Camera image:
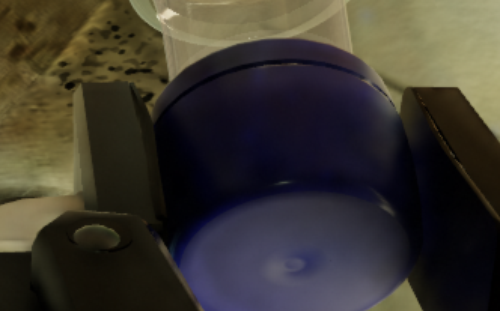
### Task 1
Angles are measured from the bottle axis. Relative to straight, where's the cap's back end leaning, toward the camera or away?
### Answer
It's leaning toward the camera.
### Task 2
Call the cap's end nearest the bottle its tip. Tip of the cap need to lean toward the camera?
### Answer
Yes
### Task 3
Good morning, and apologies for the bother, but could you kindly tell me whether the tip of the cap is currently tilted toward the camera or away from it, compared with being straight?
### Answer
Away
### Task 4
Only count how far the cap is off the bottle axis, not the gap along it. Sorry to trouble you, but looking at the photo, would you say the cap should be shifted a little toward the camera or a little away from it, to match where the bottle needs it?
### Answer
toward
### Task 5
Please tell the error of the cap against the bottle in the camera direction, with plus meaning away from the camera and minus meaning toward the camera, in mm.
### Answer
+0.7 mm
